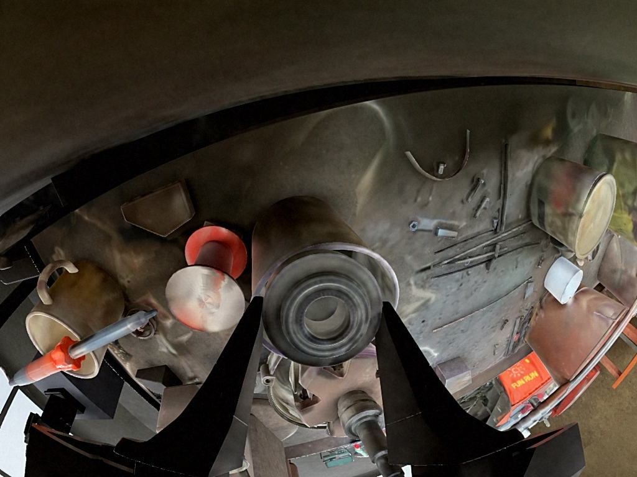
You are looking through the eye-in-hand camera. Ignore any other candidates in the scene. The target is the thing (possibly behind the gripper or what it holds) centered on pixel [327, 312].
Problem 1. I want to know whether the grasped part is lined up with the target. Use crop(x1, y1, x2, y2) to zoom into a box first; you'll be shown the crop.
crop(70, 100, 400, 430)
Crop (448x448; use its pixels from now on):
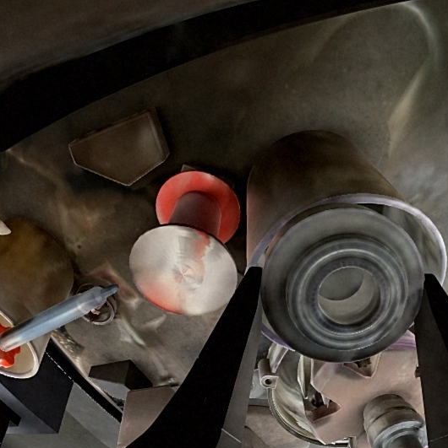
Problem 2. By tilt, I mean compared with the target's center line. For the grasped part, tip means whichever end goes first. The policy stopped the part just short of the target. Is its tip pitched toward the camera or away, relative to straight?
Its tip is pitched away from the camera.
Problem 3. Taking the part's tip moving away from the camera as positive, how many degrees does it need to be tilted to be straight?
-22°
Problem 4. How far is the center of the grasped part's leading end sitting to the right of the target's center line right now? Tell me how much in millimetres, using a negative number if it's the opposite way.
-2.4
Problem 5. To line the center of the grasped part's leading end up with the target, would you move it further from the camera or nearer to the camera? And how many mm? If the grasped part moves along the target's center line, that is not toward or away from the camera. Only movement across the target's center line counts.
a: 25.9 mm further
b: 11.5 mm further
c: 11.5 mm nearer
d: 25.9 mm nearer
a
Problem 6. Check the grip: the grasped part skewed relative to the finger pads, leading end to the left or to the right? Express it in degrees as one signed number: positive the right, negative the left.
-3
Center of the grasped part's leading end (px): (337, 276)
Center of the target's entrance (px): (349, 289)
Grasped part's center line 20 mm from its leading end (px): (348, 295)
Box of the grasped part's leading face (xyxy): [262, 202, 408, 342]
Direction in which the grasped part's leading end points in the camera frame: [-0.14, -0.05, 0.99]
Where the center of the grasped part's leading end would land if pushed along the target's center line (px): (326, 243)
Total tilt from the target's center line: 22°
